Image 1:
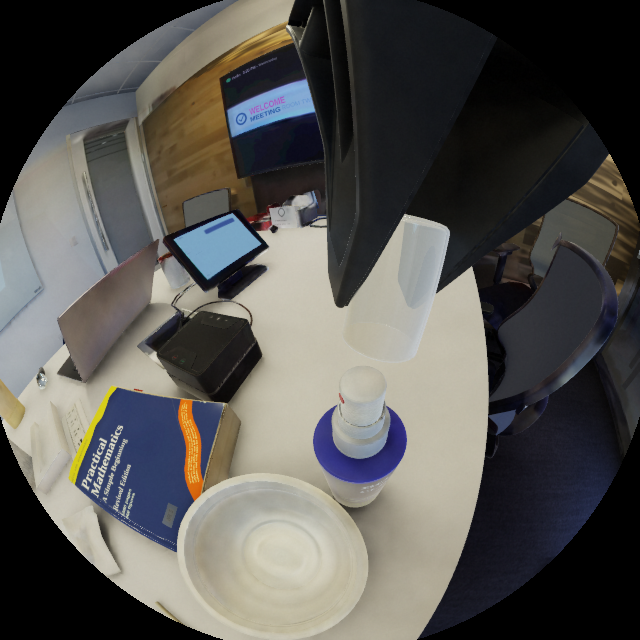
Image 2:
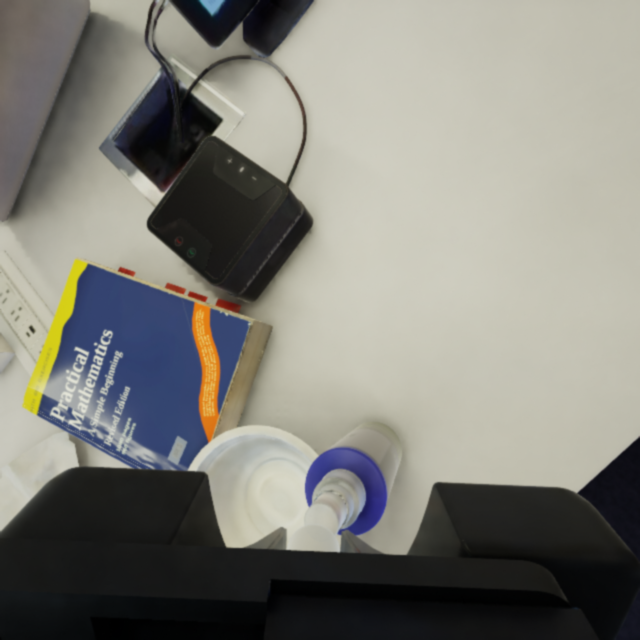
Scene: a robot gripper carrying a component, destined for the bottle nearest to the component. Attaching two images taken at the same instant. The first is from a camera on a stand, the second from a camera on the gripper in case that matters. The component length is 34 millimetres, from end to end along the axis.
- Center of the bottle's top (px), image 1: (362, 382)
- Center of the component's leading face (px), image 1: (379, 339)
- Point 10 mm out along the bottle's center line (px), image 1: (363, 364)
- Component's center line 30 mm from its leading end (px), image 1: (404, 232)
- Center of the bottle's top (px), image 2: (320, 523)
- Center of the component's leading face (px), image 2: (313, 553)
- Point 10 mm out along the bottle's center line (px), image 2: (314, 531)
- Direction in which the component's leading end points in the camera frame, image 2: [0.00, 0.26, 0.97]
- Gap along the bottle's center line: 22.6 mm
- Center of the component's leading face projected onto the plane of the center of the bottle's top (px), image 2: (327, 531)
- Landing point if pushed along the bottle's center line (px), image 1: (375, 386)

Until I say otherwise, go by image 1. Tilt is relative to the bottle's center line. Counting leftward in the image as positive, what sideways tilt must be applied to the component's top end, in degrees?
11°

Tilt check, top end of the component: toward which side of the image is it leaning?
Right

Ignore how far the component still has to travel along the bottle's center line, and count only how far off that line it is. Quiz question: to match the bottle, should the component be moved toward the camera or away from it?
Away from it

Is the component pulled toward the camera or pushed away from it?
pulled

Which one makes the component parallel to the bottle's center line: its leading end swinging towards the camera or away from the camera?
Away

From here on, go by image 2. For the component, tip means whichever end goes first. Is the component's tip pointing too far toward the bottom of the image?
Yes

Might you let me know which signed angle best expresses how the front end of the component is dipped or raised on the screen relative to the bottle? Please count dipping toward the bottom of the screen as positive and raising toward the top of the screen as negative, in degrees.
+7°

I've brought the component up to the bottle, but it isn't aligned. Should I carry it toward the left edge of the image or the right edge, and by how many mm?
The left edge, 3.2 mm

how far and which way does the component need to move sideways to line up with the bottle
3.2 mm left
